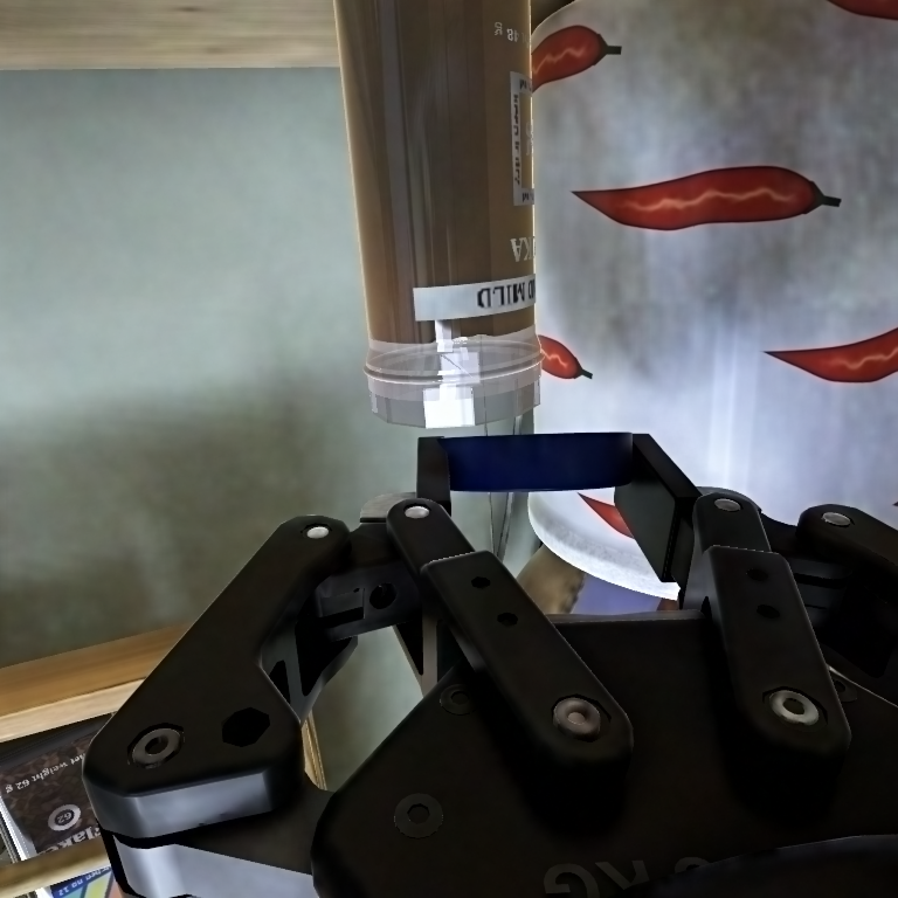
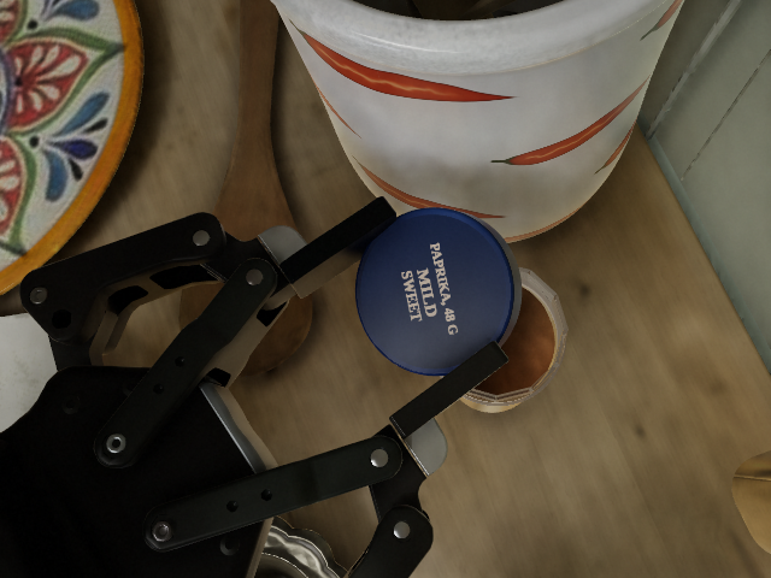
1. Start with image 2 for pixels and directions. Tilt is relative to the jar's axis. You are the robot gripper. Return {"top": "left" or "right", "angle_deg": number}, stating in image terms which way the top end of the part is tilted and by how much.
{"top": "left", "angle_deg": 13}
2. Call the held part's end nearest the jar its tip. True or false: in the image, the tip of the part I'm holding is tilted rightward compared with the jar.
True
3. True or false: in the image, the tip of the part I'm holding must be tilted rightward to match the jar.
False
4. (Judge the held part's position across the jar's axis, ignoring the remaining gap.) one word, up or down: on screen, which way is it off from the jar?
up
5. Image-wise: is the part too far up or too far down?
Too far up
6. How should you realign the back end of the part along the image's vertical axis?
Tilt it up
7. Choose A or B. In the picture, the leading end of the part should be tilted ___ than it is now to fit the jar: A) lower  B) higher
A
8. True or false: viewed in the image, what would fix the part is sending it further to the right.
True
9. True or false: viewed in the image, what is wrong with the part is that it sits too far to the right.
False
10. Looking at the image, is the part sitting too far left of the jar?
Yes
